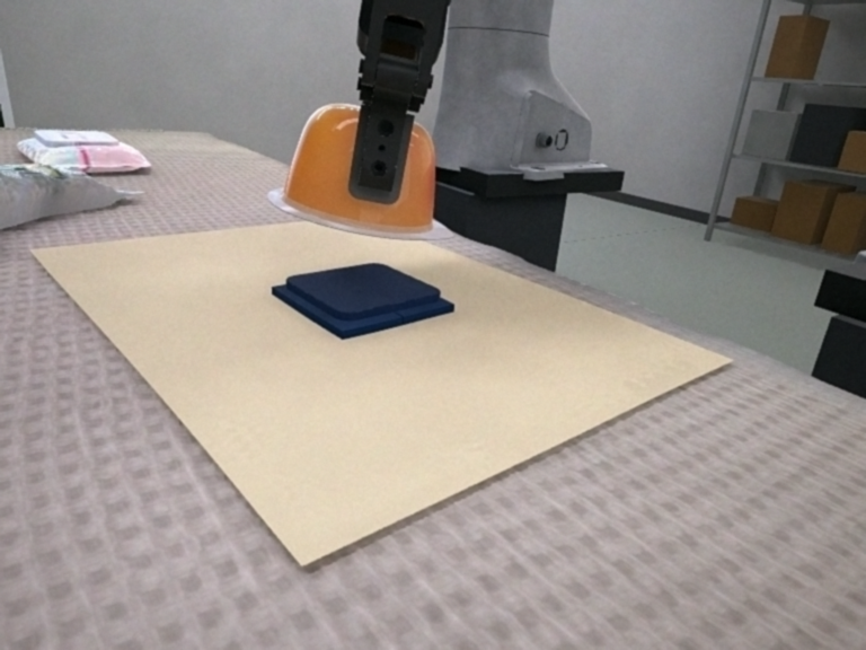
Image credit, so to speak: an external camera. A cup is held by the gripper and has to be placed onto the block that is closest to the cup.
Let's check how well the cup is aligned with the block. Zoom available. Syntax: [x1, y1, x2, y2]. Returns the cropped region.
[240, 180, 540, 480]
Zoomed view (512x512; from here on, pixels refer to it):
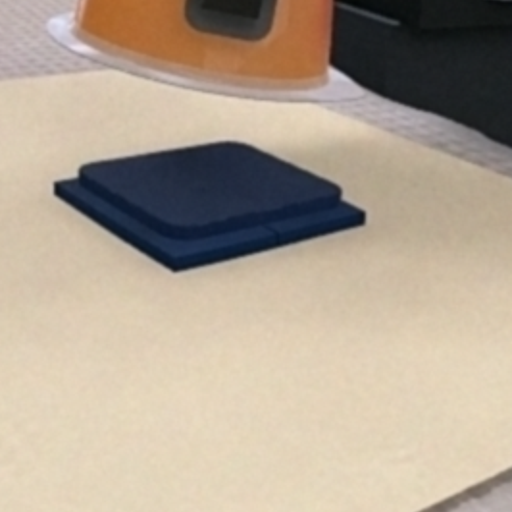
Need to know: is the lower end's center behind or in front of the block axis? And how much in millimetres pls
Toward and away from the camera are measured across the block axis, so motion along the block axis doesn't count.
Behind, 10.6 mm
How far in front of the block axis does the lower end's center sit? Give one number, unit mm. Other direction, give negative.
-10.6
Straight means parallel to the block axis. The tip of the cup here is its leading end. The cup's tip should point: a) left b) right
b
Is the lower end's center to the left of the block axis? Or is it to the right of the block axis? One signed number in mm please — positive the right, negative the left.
-1.4
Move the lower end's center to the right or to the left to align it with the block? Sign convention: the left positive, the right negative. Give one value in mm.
-1.4
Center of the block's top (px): x=210, y=177
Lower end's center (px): x=209, y=57
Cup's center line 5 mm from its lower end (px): x=212, y=40
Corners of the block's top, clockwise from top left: x=66, y=165, x=236, y=137, x=354, y=190, x=176, y=229
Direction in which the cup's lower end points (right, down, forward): [-0.22, 0.91, 0.35]
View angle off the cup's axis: 78 deg
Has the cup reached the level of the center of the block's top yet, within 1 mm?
No
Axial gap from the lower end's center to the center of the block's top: 32.9 mm
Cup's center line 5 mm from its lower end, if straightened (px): x=210, y=40
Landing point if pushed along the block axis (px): x=206, y=166
